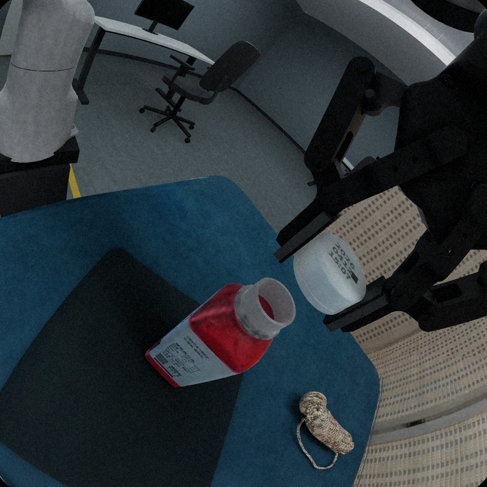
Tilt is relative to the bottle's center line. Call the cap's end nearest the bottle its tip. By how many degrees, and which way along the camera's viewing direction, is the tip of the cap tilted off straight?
5° away from the camera
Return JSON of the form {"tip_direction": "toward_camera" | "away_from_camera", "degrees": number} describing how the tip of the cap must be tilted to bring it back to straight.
{"tip_direction": "toward_camera", "degrees": 5}
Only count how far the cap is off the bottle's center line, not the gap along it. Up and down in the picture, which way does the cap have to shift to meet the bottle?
Up
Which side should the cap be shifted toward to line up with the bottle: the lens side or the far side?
the far side
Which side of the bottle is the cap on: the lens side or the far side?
the lens side
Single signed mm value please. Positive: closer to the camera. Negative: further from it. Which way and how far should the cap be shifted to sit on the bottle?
-2.4
